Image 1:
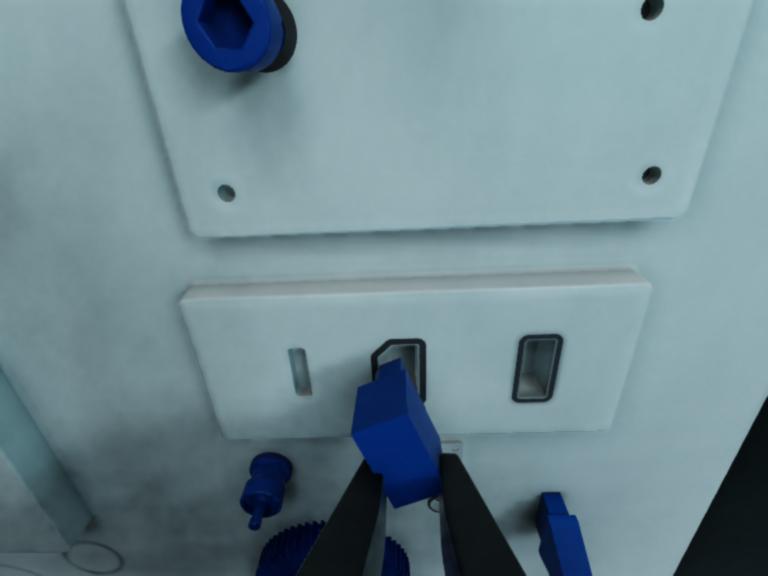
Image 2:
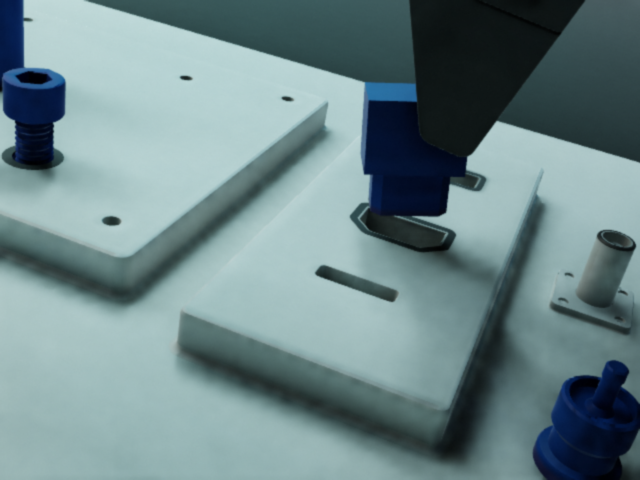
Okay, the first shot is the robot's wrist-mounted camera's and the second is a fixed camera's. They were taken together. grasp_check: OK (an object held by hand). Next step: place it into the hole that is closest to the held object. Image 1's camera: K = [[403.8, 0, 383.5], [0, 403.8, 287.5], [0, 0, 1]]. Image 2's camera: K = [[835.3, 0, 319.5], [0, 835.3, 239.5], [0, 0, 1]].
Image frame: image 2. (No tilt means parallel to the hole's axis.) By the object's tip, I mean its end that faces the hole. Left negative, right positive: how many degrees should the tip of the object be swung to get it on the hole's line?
-8°
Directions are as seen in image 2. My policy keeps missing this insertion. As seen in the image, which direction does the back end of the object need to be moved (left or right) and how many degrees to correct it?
Right, 8 degrees
